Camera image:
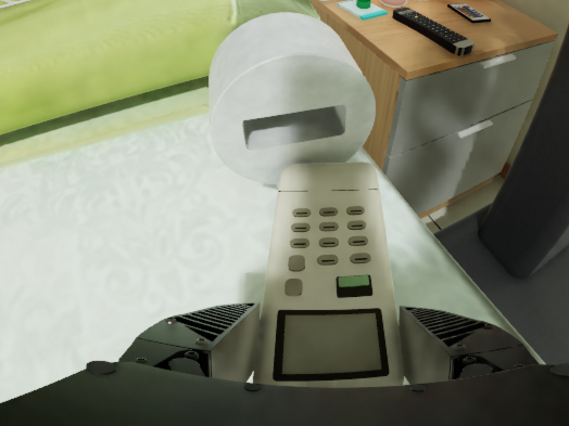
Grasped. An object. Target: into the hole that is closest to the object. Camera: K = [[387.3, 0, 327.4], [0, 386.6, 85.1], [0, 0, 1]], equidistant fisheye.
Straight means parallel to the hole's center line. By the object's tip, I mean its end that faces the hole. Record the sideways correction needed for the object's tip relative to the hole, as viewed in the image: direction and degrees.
Left, 12.6°
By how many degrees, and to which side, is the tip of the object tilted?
12.6° to the right
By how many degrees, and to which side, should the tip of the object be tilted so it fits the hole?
12.6° to the left
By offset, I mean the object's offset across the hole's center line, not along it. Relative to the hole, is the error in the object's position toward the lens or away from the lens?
Away from the lens
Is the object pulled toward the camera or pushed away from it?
pushed
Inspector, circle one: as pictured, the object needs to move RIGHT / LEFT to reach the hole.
Left
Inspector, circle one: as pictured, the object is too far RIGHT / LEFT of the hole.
Right
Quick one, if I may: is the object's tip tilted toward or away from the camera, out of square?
Away
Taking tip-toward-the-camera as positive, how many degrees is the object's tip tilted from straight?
-11.1 degrees
